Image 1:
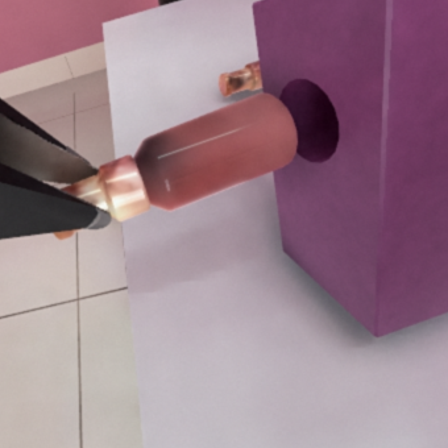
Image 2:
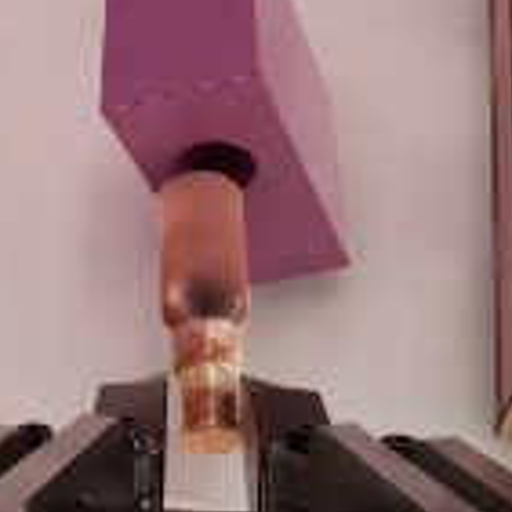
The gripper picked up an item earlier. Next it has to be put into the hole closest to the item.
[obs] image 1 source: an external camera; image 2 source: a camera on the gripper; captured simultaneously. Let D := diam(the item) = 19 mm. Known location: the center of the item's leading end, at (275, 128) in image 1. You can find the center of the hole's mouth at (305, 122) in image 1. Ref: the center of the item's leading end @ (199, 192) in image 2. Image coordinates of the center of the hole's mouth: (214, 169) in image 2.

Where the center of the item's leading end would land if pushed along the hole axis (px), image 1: (294, 121)
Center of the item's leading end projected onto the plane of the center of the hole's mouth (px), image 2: (199, 174)
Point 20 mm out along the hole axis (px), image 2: (216, 243)

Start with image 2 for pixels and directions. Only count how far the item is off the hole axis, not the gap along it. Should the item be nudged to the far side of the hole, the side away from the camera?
No
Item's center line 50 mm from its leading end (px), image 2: (208, 399)
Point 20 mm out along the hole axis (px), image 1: (224, 151)
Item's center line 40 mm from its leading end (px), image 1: (122, 187)

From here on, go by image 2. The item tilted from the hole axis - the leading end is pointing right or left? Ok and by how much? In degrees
Left, 1°

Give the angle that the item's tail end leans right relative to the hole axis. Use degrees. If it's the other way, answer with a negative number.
1
